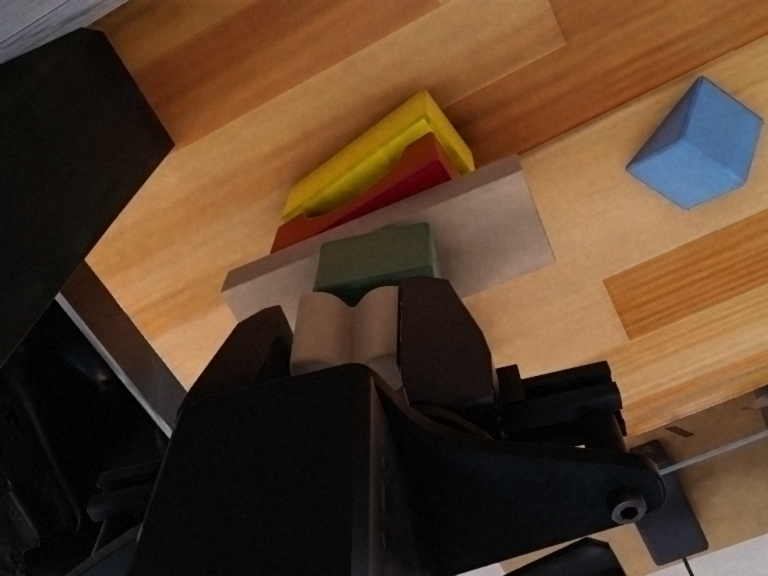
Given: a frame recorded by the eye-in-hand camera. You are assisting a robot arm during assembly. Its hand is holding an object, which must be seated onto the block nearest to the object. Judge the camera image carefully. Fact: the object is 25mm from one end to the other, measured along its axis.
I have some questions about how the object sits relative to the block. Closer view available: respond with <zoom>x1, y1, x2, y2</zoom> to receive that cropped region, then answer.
<zoom>150, 150, 520, 520</zoom>
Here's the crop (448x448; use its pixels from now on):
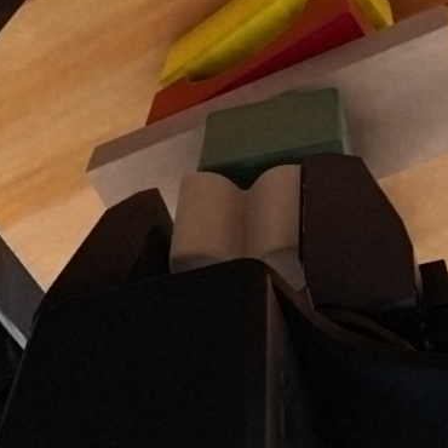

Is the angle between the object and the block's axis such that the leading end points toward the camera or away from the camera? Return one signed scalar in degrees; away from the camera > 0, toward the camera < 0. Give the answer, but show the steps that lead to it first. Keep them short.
If it were straight, the object would be seen about 31° from end-on
It's seen about 36° from end-on
Its back end leans 36 - 31 = 5° away from the camera, so its leading end points toward the camera
Answer: -5

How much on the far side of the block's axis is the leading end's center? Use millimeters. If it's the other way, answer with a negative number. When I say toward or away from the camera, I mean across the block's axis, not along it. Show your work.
Leading end at (249, 218), block at (282, 220)
Gap along the axis ≈ 4.9 mm
Pushed straight on, it lands at (250, 206)
Its miss has a component of 12.5 px toward the camera
Scale that way ≈ 4.34 px/mm
Offset = 12.5 / 4.34 = 2.9 mm
Answer: -2.9

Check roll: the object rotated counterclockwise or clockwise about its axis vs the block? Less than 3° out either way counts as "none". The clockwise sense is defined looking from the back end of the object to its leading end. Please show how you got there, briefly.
Across its leading end, its midline runs from (186, 222) to (312, 214)
Matched to the block, that would run from (188, 229) to (311, 207)
So it's rolled about 8° clockwise
Answer: clockwise

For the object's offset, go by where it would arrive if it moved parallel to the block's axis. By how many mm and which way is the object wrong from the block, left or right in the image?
6.5 mm left

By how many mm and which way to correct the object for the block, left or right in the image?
6.5 mm right

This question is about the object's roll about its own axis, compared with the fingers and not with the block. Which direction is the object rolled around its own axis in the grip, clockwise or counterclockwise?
clockwise
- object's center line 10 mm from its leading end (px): (248, 250)
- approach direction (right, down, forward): [0.01, -0.46, 0.89]
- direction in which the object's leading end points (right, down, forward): [-0.01, -0.55, 0.84]
